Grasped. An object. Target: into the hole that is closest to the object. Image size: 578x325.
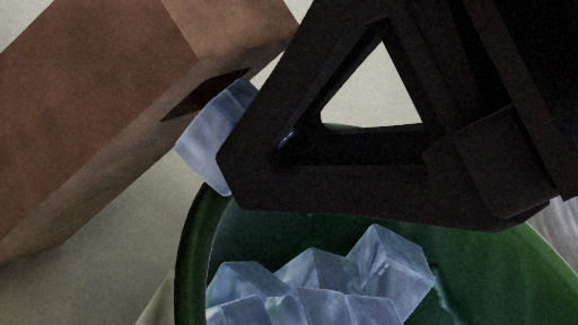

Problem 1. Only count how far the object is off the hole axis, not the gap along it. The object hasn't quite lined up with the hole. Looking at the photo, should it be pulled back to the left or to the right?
It should be pulled back to the right.

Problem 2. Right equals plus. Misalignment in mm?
-2 mm

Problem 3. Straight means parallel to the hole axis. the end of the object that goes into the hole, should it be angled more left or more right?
right

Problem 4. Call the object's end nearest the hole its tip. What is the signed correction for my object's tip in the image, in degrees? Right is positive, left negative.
12.5°

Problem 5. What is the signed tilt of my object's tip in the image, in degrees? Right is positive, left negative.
-12.5°

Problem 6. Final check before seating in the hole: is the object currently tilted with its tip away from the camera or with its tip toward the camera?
It is tilted with its tip 7.7° toward the camera.

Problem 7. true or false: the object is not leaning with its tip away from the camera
true

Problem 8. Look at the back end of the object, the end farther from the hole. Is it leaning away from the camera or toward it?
Away

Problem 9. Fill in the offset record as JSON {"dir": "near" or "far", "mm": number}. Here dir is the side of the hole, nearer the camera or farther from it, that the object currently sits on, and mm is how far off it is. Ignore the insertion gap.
{"dir": "near", "mm": 3}

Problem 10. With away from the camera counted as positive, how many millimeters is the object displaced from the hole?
-3 mm
